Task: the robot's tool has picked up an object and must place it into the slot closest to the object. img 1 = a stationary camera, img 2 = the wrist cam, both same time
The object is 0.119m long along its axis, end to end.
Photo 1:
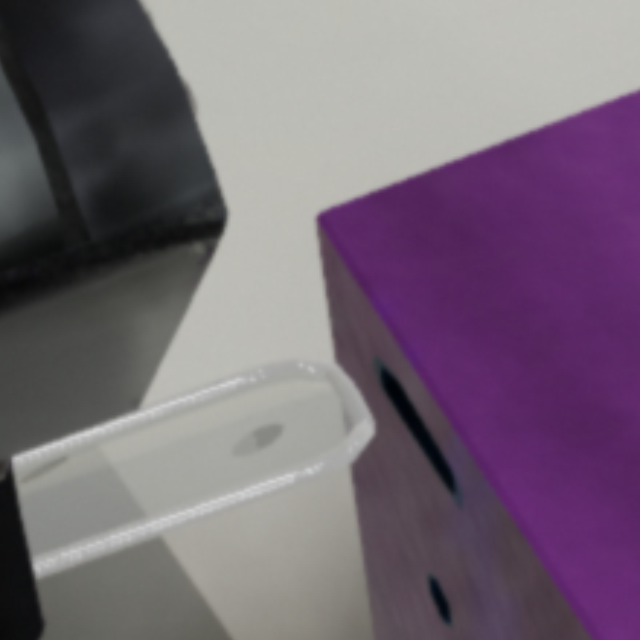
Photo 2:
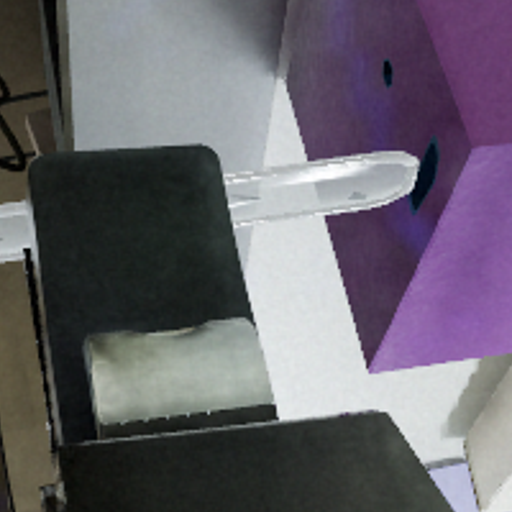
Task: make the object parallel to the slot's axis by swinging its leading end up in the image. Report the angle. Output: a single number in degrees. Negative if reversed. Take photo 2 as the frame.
-1
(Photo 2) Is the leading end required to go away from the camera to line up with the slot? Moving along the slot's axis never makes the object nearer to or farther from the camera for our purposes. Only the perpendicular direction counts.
yes
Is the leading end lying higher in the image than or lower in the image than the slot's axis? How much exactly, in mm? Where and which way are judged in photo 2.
higher, 0.3 mm
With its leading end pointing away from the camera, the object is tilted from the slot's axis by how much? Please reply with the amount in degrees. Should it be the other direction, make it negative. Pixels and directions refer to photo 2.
1
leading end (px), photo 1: (357, 392)
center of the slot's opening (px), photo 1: (417, 425)
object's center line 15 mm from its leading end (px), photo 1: (152, 468)
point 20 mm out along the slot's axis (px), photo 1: (145, 532)
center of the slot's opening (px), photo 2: (424, 179)
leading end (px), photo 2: (413, 178)
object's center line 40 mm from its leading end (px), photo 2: (89, 216)
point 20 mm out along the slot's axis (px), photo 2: (271, 196)
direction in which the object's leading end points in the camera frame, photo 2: [0.97, -0.12, 0.22]
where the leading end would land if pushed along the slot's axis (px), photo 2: (434, 176)
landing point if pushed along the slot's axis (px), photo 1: (395, 378)
